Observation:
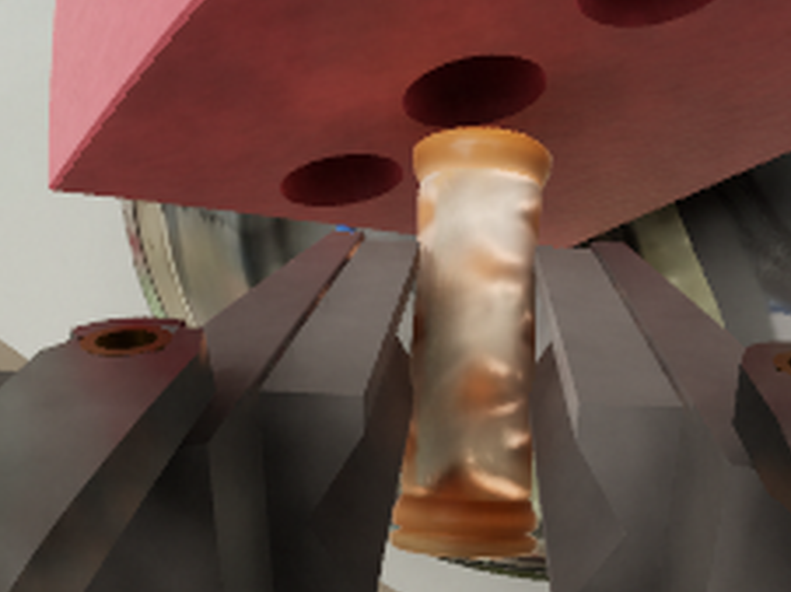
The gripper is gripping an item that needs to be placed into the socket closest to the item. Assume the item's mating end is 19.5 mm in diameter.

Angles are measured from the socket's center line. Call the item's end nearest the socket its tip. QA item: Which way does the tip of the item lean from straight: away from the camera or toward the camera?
The tip leans 3° toward the camera.
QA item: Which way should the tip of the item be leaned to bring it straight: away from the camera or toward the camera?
The tip should be leaned 3° away from the camera.
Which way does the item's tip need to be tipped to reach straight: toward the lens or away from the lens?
Away from the lens, by 3°.
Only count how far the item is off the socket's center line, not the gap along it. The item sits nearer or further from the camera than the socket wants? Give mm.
Further, 6 mm.
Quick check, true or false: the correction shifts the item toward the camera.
True
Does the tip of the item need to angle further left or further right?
Further left
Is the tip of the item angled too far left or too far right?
Too far right
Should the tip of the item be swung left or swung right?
It should be swung left.
